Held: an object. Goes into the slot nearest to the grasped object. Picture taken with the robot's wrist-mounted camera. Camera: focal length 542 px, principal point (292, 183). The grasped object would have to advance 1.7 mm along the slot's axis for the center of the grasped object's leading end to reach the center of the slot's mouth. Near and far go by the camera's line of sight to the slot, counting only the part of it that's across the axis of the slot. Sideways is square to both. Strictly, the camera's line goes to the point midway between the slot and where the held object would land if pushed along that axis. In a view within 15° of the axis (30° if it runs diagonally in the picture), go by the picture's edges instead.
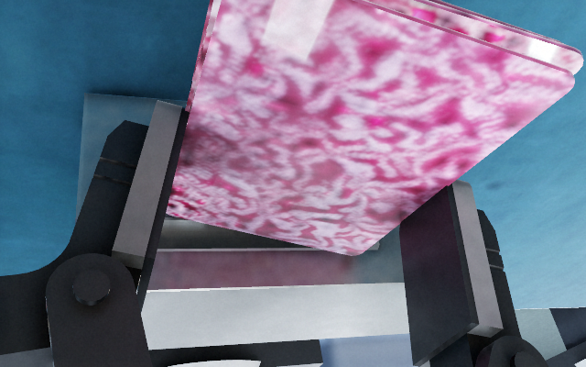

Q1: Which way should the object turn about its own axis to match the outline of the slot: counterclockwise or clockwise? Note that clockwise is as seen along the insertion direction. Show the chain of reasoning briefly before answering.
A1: Across its leading end, its midline runs from (168, 206) to (355, 247)
Matched to the slot, that would run from (166, 226) to (353, 228)
So it's rolled about 13° clockwise
So: Counterclockwise
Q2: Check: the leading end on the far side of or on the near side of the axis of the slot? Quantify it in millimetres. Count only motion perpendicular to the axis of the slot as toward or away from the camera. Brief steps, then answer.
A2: Leading end at (265, 227), slot at (260, 234)
Gap along the axis ≈ 1.7 mm
Pushed straight in, it lands at (263, 230)
Its miss has a component of 5.0 px to the far side
Scale that way ≈ 2.99 px/mm
Offset = 5.0 / 2.99 = 1.7 mm
So: 1.7 mm to the far side
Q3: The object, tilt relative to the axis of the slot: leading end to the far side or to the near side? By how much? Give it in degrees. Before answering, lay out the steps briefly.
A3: If it were straight, the object would be seen about 33° from end-on
It's seen about 27° from end-on
Its back end leans 33 - 27 = 6° to the near side, so its leading end points to the far side
So: 6 deg to the far side
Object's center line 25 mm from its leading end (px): (291, 189)
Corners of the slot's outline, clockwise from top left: (147, 219), (356, 221), (362, 247), (147, 248)
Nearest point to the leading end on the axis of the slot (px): (261, 231)
